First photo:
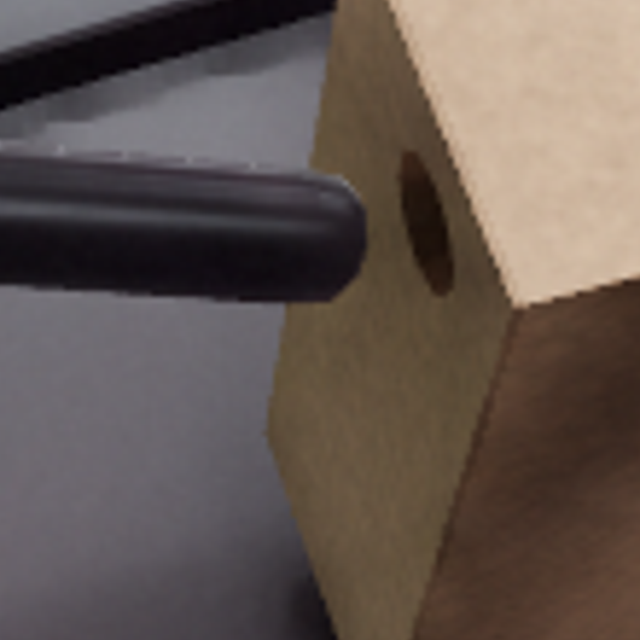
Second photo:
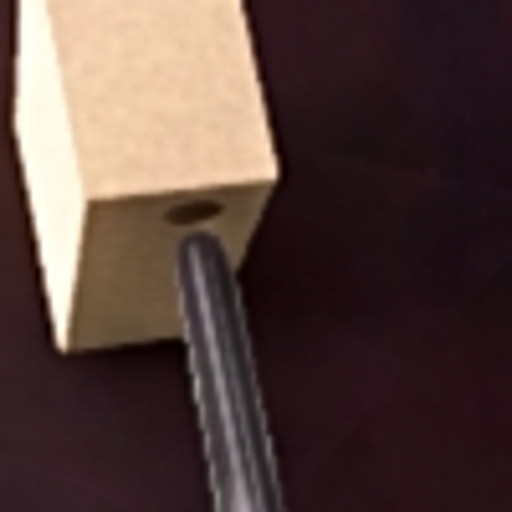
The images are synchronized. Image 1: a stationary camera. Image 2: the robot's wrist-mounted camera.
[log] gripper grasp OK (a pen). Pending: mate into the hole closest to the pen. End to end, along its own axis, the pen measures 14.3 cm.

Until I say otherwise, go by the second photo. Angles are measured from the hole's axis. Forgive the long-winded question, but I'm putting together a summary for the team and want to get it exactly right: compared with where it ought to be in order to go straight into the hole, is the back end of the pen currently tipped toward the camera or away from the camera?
Toward
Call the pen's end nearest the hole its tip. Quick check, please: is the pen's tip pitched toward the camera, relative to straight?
No
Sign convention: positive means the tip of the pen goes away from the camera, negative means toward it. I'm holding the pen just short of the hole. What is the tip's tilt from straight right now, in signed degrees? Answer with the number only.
25
